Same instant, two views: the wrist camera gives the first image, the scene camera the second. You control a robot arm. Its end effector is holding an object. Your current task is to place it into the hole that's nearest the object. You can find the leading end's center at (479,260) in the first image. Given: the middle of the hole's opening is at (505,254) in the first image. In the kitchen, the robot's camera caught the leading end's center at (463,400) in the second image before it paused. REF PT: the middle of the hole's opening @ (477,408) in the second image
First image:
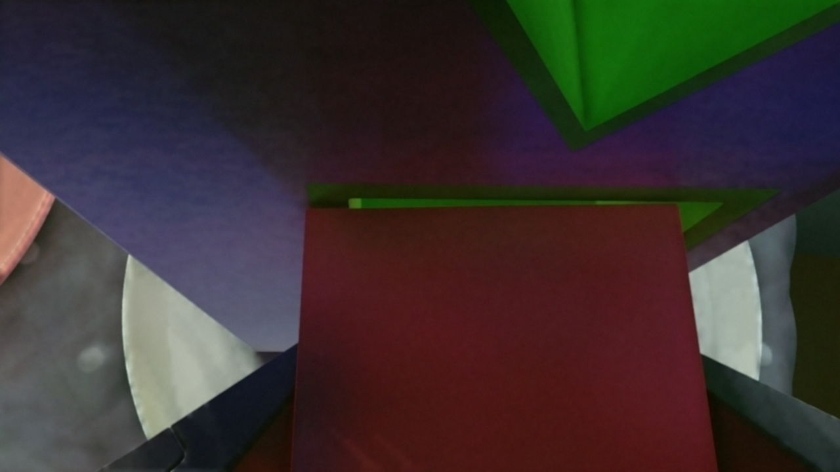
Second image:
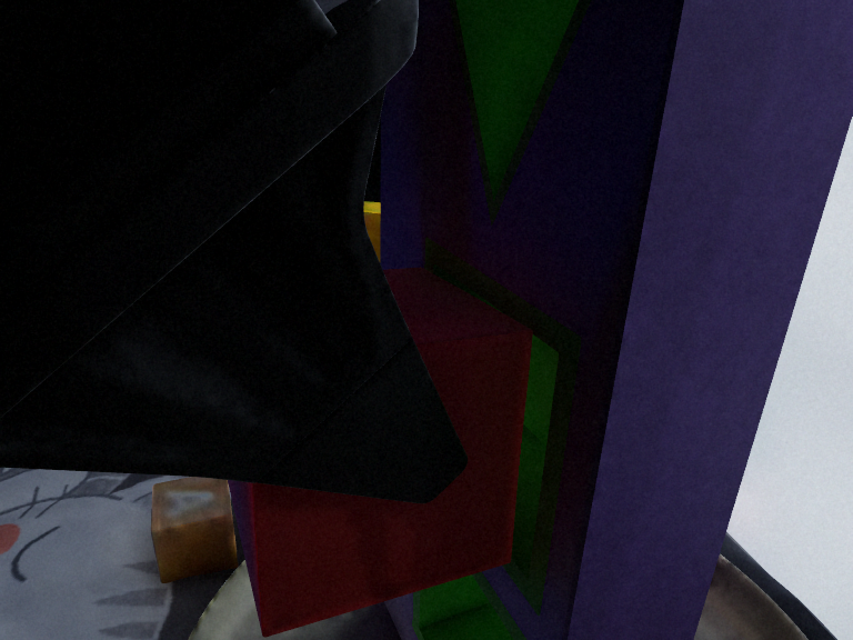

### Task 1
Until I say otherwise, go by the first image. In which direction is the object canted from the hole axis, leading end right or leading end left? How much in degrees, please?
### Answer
0°
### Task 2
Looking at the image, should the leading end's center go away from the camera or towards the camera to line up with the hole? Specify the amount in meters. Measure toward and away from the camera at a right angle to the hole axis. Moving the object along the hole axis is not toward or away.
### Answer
0.001 m away
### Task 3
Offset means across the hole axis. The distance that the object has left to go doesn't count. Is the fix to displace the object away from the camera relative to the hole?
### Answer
Yes
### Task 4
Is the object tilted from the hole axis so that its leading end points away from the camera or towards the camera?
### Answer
away
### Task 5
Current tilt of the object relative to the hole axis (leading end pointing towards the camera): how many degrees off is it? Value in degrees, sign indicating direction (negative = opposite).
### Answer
-2
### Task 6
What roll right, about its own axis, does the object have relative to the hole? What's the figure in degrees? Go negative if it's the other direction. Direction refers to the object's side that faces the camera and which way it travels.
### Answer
-5
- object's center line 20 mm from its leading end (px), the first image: (484,382)
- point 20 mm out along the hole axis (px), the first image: (511,374)
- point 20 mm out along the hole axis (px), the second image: (392,427)
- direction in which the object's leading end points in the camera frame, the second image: [0.91, -0.10, 0.40]
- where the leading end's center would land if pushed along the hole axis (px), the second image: (467,399)
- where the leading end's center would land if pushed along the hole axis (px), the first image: (479,254)
